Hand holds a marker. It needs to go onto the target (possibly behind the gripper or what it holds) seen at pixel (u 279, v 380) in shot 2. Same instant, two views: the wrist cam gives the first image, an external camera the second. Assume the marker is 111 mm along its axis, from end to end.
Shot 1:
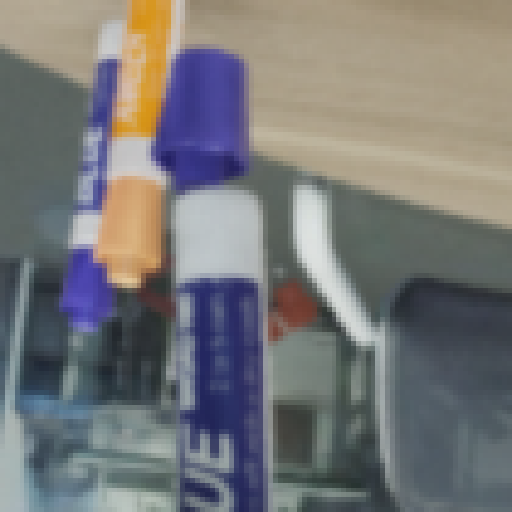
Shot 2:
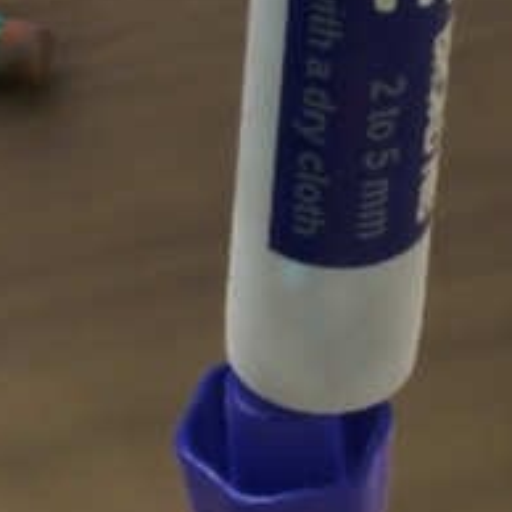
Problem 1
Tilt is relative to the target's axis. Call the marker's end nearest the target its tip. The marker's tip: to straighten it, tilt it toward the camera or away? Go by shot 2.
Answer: Away, by 4°.
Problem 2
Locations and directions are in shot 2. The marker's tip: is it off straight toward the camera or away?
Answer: Toward, by 4°.
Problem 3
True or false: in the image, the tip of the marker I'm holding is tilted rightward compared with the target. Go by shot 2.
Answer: False
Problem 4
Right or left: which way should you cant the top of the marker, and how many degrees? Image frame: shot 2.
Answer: Left, 7 degrees
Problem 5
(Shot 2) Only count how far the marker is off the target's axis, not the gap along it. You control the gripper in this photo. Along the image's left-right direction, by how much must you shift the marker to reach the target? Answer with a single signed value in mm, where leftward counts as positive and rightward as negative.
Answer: +3.8 mm
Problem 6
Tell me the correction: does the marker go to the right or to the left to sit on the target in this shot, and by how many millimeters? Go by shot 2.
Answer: To the left, 3.8 millimeters
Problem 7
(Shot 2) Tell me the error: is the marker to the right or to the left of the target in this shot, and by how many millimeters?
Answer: To the right, 3.8 millimeters
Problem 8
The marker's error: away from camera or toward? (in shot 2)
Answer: Away from the camera.
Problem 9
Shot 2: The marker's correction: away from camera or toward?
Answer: Toward the camera.
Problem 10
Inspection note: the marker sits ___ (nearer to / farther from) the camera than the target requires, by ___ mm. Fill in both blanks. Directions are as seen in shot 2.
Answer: Farther from, 1.3 mm
